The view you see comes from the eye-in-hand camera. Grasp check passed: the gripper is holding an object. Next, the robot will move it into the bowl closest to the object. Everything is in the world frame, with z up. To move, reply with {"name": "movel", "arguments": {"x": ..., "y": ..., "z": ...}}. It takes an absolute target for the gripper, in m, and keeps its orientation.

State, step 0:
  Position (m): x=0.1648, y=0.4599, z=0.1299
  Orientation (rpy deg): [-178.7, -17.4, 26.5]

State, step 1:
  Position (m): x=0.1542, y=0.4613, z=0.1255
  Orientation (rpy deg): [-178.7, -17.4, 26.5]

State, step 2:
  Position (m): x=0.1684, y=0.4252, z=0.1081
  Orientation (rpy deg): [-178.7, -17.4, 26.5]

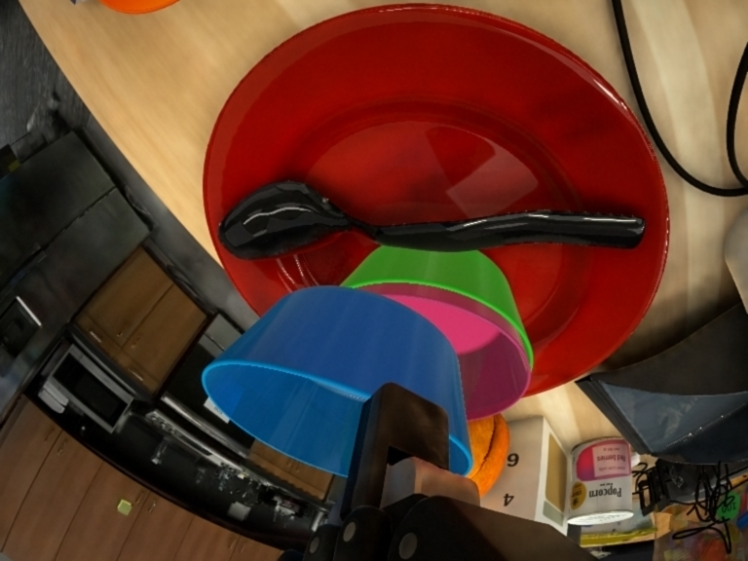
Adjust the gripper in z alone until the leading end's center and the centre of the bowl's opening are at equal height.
{"name": "movel", "arguments": {"x": 0.1684, "y": 0.4252, "z": 0.1047}}

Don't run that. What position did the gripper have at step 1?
x=0.1542, y=0.4613, z=0.1255

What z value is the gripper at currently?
0.1081 m

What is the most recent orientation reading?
[-178.7, -17.4, 26.5]
